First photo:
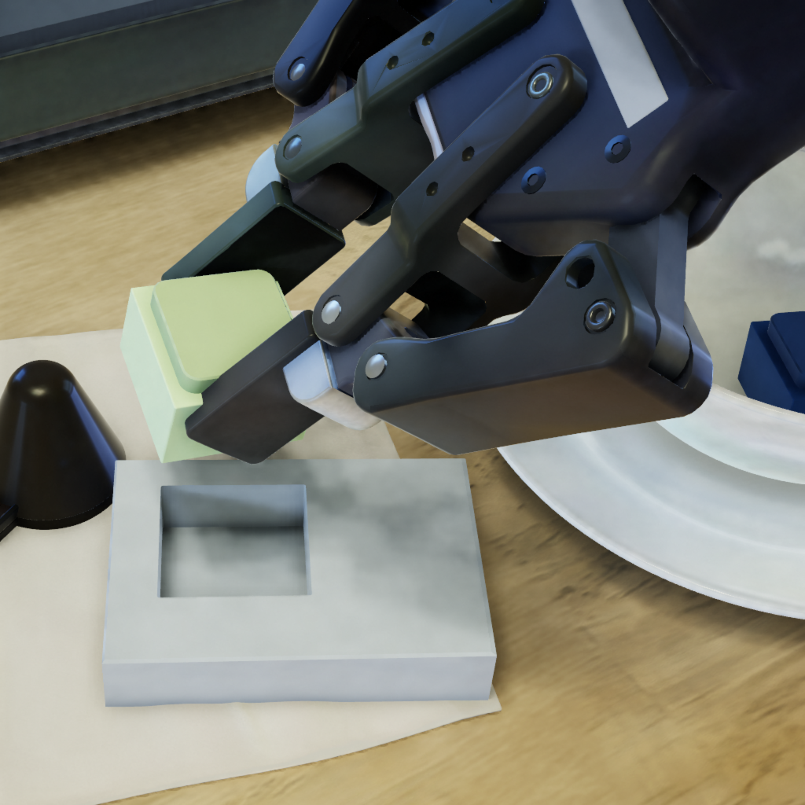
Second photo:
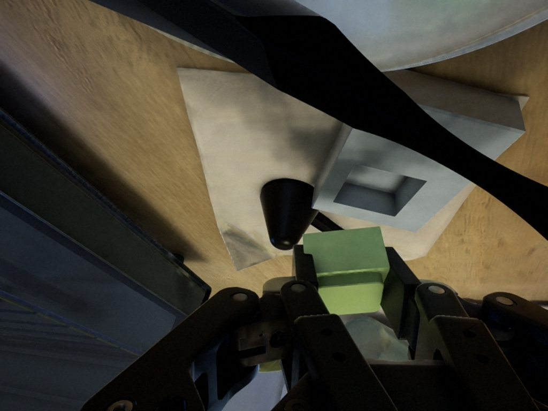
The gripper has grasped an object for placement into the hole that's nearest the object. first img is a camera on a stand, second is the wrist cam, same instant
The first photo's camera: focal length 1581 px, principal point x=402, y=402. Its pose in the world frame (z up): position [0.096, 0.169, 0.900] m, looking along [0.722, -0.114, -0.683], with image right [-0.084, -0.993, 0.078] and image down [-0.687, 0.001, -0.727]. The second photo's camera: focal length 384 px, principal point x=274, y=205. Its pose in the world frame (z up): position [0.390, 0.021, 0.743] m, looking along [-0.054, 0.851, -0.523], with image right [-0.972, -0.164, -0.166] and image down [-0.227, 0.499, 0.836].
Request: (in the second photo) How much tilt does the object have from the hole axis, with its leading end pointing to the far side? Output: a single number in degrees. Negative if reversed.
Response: 6

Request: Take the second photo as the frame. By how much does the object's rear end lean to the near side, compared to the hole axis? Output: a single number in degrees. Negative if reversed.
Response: 6

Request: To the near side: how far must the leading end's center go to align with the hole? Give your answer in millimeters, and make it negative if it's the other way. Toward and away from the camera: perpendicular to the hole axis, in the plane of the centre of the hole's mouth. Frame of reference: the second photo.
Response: 0.5

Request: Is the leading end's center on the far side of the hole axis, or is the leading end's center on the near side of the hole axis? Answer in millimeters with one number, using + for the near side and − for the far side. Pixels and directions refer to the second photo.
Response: -0.5

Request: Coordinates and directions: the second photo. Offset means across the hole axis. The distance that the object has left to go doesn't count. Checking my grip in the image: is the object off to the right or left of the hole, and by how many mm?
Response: Left, 14.4 mm

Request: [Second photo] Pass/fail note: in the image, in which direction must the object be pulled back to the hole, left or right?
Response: Right

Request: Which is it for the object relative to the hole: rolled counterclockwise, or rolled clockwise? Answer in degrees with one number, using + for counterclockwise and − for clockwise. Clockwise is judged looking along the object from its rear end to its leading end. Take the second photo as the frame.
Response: 18

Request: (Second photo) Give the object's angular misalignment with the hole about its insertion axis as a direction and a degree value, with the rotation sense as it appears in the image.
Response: anticlockwise 18 deg

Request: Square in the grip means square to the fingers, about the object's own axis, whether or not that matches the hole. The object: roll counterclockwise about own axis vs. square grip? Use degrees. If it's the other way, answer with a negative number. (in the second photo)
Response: 9

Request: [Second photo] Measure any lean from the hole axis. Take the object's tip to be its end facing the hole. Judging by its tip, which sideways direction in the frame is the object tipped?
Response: Left

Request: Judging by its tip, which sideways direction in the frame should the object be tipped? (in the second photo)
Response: Right
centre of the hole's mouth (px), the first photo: x=234, y=538
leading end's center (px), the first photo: x=211, y=392
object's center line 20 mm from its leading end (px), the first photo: x=226, y=334
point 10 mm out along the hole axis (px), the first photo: x=234, y=508
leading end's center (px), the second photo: x=341, y=250
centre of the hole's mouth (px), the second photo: x=376, y=192
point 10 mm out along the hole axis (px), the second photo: x=376, y=210
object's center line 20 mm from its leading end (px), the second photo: x=347, y=291
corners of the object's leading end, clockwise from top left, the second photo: x=302, y=233, x=380, y=225, x=375, y=266, x=308, y=272
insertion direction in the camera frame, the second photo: [0.17, -0.84, 0.52]
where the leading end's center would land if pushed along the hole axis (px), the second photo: x=346, y=191
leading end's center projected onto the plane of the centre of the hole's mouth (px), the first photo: x=211, y=495

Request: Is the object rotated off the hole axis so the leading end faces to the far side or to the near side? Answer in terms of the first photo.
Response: far side

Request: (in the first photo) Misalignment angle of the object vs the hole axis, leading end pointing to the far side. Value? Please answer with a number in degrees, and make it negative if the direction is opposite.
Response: 9

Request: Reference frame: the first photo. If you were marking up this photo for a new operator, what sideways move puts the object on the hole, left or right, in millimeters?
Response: Right, 5.1 mm

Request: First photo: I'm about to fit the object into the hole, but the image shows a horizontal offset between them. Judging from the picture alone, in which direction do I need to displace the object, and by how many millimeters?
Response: Right, 5.1 mm.
